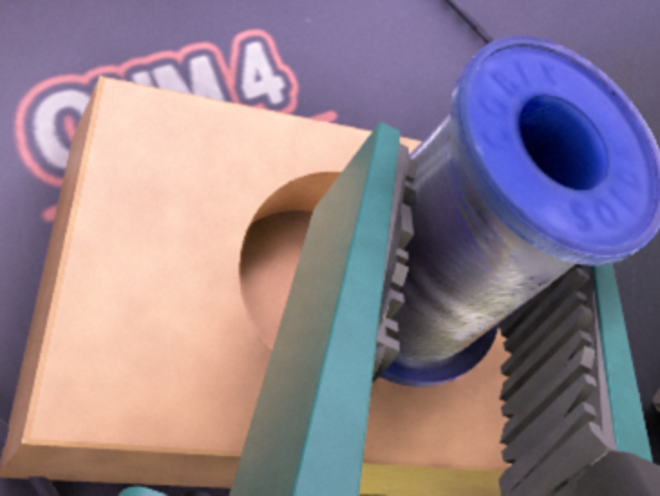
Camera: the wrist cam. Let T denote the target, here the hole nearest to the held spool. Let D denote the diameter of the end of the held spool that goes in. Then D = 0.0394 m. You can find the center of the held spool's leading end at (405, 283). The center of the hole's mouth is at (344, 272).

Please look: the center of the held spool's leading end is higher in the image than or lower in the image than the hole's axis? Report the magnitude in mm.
Lower, 6.7 mm

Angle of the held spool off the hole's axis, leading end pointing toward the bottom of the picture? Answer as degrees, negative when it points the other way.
8

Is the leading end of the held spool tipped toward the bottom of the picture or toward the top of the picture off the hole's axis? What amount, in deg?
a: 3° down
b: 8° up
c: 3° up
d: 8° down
d

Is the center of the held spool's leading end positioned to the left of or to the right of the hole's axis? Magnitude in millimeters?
Right, 6.2 mm

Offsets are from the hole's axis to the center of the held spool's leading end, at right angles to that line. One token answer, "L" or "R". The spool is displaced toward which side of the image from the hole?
R

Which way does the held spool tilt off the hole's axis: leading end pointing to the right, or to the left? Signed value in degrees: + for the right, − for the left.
-4

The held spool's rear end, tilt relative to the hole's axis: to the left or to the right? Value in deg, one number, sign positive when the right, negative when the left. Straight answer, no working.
4

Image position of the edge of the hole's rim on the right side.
(440, 290)

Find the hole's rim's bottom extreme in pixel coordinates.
(335, 384)

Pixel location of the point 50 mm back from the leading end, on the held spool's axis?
(556, 145)

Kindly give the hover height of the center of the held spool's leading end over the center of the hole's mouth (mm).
17.0 mm

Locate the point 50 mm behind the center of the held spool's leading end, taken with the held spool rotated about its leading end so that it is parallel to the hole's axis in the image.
(542, 179)

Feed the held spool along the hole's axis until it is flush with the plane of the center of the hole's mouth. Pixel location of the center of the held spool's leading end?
(370, 310)

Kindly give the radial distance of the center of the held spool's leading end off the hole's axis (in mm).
9.1 mm
